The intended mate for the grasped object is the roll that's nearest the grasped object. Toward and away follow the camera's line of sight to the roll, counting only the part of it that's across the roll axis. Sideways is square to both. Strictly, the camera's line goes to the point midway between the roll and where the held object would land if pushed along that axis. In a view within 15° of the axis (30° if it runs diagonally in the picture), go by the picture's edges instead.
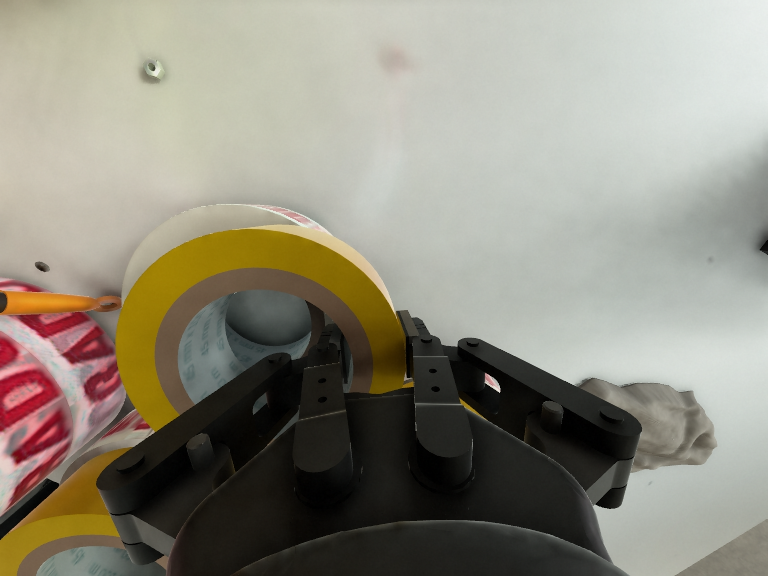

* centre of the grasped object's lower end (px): x=291, y=331
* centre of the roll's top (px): x=245, y=323
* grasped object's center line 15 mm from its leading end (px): x=285, y=342
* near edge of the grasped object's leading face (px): x=358, y=251
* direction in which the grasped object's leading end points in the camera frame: [-0.08, -0.27, 0.96]
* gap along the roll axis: 1.9 mm
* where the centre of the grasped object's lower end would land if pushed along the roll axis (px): x=292, y=330
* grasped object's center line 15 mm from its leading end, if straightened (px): x=284, y=343
